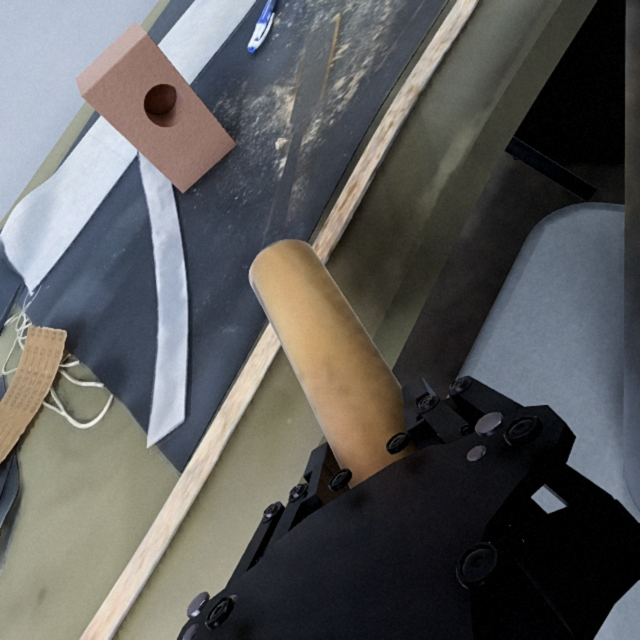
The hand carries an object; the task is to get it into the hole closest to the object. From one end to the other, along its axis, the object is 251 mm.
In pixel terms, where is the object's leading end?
(279,262)

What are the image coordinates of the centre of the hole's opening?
(165,106)

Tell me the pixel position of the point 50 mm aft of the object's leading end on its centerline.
(326,346)

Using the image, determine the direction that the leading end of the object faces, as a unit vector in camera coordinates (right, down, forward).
[-0.41, -0.72, 0.55]

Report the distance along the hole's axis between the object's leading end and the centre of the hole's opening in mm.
236 mm

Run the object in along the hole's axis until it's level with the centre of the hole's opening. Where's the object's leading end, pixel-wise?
(164,106)

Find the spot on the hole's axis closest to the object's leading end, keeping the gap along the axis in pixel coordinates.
(280,261)

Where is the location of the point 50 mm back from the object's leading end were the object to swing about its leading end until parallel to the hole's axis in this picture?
(331,332)

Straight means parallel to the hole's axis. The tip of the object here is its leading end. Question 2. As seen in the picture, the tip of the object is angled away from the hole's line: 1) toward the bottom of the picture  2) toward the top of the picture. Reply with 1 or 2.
2
